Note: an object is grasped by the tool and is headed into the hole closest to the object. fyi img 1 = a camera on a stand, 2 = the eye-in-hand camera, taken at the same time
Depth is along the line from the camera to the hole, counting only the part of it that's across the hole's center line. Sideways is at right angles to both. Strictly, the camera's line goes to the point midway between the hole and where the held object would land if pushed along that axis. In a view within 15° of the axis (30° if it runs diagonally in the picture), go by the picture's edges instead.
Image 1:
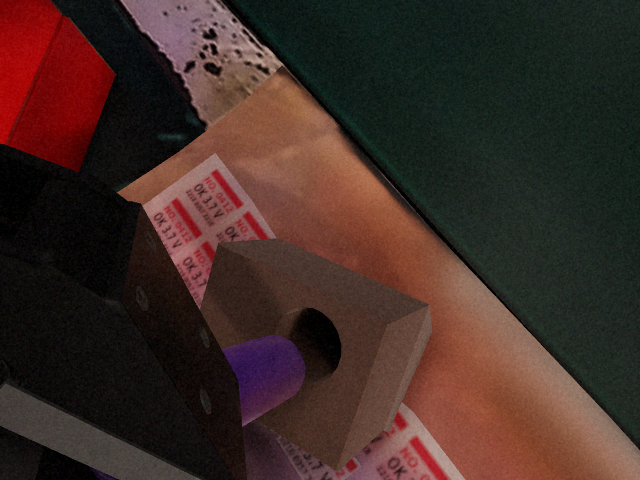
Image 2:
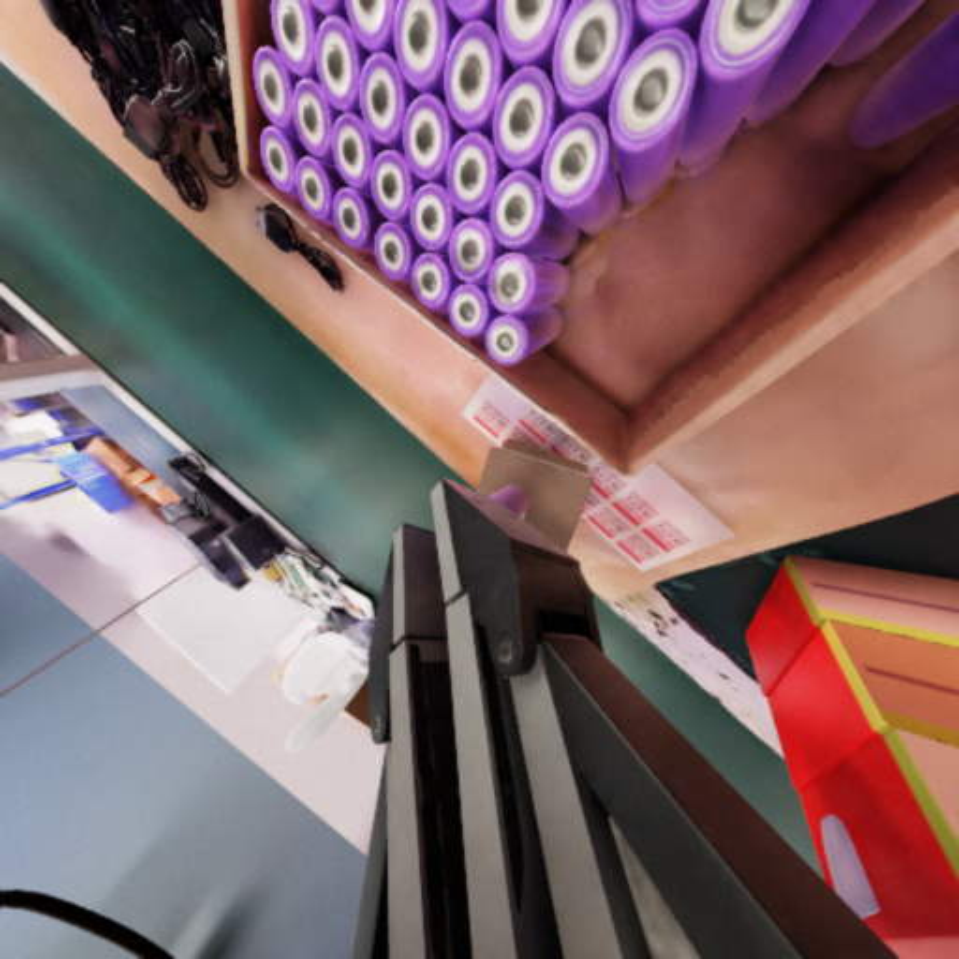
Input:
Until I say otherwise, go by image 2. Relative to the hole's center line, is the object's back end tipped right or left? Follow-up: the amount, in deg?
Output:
9° left

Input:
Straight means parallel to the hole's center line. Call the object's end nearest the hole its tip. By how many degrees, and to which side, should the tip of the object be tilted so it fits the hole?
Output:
9° to the left

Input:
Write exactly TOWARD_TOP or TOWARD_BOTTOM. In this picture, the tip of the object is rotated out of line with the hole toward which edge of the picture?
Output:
TOWARD_TOP

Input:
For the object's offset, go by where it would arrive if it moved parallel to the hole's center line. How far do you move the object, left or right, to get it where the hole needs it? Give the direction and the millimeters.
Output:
4.6 mm left

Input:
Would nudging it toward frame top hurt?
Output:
Yes

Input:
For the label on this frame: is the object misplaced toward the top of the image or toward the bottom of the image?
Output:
Top

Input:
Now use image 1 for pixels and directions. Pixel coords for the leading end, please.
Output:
(275, 367)

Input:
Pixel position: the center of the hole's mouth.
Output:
(306, 345)

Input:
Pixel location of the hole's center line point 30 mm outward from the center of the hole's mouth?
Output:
(244, 371)

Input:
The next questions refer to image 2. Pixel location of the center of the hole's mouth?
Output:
(508, 505)

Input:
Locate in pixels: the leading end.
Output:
(514, 500)

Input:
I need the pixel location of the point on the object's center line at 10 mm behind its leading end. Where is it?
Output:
(508, 504)

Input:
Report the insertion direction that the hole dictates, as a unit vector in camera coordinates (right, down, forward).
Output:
[0.25, -0.10, 0.96]

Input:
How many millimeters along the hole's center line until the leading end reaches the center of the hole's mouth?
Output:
8.7 mm

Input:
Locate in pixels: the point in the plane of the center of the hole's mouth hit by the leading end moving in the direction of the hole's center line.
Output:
(516, 497)

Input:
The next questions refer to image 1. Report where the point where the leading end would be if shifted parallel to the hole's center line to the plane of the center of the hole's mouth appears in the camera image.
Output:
(292, 360)
